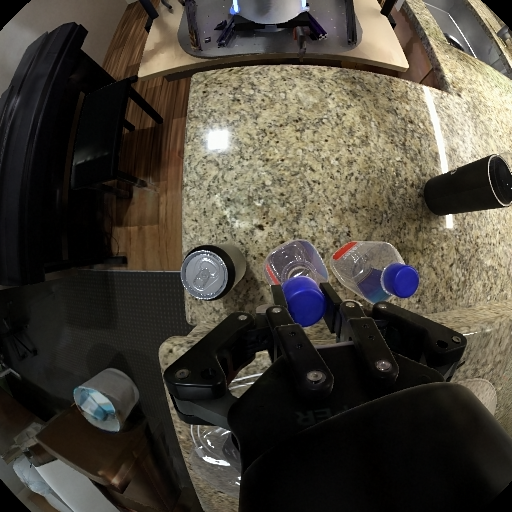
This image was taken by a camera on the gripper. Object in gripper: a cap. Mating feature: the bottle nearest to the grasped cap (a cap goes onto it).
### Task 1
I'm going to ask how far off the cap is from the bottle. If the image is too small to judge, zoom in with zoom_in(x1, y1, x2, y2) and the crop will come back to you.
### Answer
zoom_in(260, 250, 360, 350)
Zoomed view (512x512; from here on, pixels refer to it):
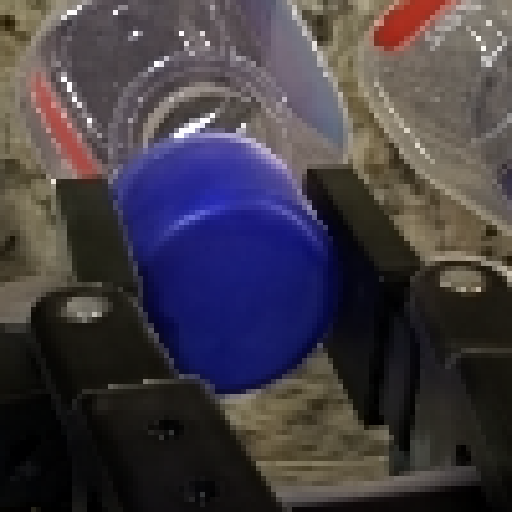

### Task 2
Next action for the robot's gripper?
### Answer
Tilt the cap's tail end 5 deg left and 11 deg up in the image, pivoting on its leading end. Shift the cap 4.0 mm right and 6.4 mm up in the image. Then slide it straight on.
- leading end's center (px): (200, 230)
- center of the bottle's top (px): (213, 161)
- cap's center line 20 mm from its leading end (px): (228, 294)
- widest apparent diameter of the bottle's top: 158 px
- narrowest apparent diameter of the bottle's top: 152 px
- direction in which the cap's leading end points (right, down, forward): [-0.01, -0.26, 0.97]
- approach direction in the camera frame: [0.08, -0.06, 0.99]

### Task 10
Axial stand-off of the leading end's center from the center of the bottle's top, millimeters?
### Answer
Hard to tell when looking along the axis: about 7 to 28 mm. A look from the side would help.
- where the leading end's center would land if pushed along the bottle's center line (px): (188, 200)
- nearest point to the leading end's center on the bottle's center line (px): (229, 186)
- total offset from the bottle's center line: 7.5 mm
